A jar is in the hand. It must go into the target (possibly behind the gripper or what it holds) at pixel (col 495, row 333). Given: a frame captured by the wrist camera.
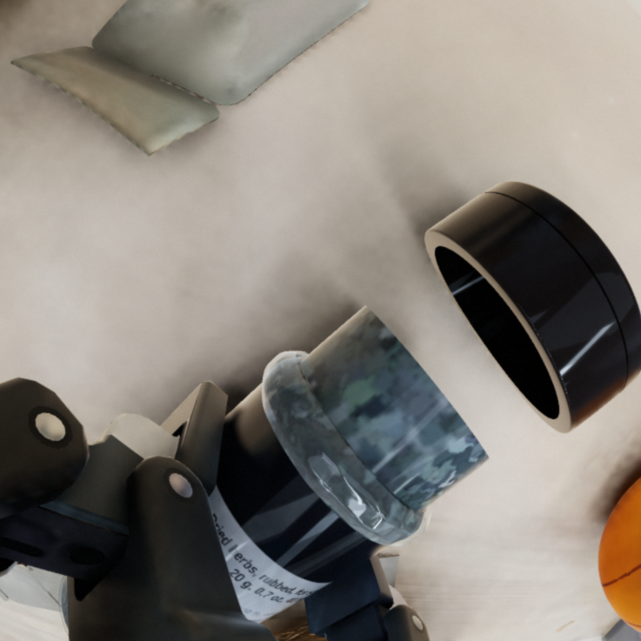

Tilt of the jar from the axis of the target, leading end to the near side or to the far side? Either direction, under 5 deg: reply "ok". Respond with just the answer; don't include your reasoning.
ok
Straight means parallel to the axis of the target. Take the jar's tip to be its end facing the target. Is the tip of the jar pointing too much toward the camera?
No
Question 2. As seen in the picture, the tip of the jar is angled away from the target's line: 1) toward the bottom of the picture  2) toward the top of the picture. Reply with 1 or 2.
2
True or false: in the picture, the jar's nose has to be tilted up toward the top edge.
False
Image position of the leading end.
[428, 381]
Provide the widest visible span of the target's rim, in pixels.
208 px
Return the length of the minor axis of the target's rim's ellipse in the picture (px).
42 px
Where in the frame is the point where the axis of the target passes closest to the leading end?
[428, 381]
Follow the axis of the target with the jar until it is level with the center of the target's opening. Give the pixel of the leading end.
[494, 334]
